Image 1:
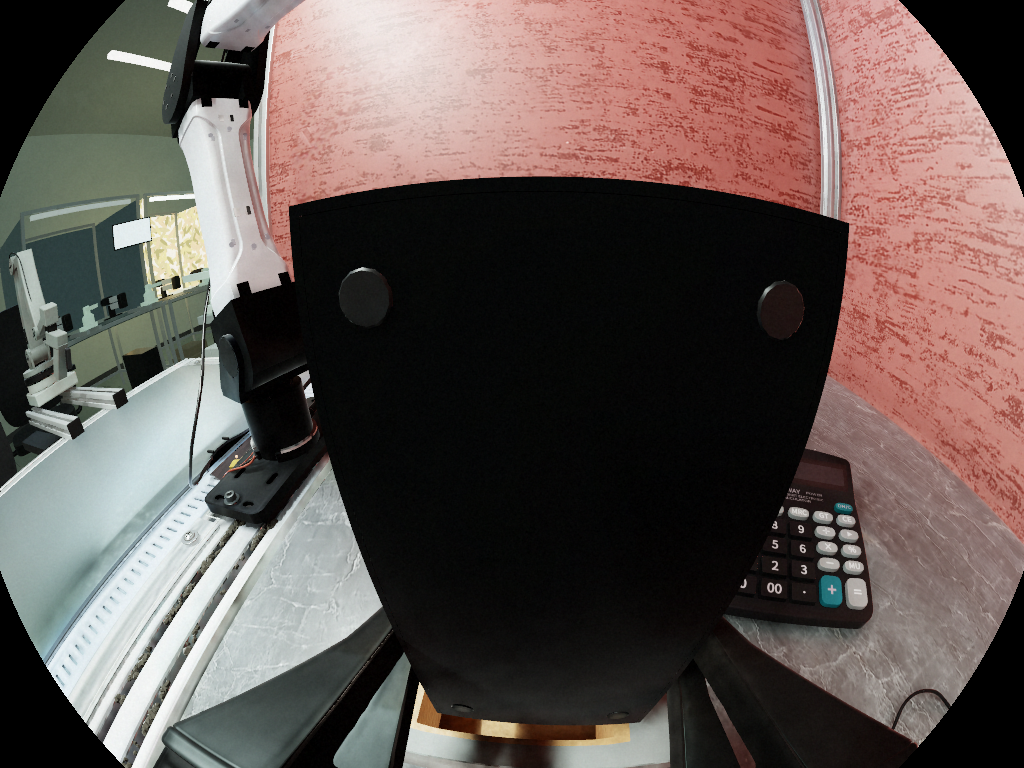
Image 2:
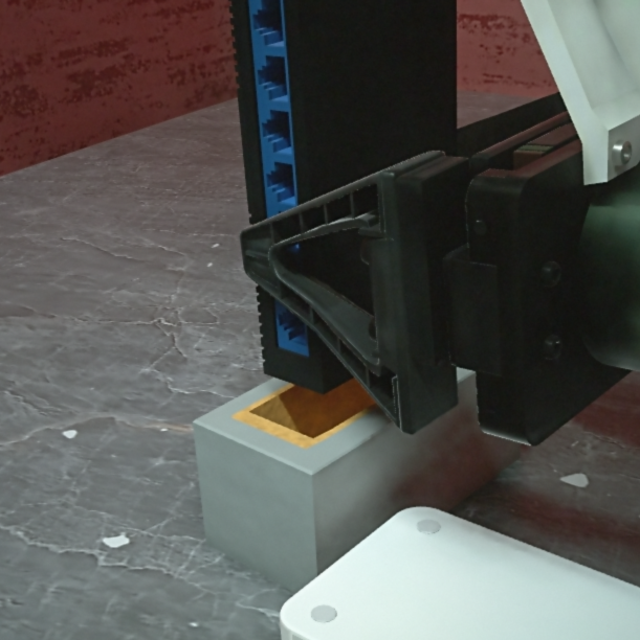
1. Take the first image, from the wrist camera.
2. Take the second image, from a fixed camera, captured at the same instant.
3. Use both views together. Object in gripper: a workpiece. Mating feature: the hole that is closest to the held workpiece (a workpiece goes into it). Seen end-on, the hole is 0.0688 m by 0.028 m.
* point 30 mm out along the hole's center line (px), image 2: (350, 296)
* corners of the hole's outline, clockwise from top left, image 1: (432, 661), (610, 673), (613, 738), (415, 723)
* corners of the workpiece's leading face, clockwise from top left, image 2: (262, 373), (396, 303), (458, 319), (323, 394)
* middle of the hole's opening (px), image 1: (517, 704)
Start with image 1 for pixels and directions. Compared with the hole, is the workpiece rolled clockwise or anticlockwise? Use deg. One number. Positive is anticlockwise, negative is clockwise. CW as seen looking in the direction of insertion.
-0.4
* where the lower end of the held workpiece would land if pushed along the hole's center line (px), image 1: (539, 700)
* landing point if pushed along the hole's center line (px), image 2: (363, 371)
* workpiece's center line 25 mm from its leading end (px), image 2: (359, 272)
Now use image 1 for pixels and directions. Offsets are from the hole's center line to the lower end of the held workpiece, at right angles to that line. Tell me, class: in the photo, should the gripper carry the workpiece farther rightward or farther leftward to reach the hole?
It should carry it farther leftward.
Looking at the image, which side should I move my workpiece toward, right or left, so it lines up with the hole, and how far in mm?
Left, 8 mm
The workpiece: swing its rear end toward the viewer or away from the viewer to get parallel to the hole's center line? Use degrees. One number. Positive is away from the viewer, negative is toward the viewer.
-1.4
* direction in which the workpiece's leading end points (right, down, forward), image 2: [0.11, 0.88, 0.45]
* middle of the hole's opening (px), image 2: (353, 382)
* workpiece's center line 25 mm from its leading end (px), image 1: (544, 664)
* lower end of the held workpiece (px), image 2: (363, 345)
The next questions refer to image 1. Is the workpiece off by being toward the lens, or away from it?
Away from the lens, 2 mm.
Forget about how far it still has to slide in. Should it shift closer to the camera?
Yes
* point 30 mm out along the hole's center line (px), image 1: (516, 677)
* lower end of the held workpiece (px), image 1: (540, 692)
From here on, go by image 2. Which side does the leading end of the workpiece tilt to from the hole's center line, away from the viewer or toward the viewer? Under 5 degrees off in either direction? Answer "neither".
neither
